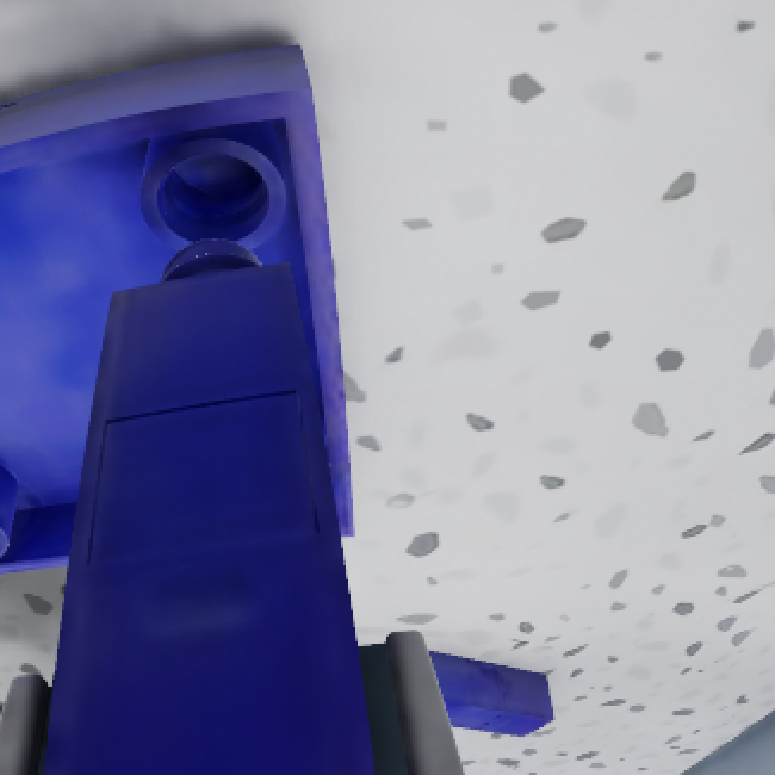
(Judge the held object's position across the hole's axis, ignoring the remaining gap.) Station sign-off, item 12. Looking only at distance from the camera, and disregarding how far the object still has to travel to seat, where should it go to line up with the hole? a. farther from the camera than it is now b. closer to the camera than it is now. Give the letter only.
b

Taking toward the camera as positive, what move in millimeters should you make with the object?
3.6 mm

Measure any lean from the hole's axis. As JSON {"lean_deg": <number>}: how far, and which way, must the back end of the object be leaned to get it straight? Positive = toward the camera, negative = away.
{"lean_deg": -8}
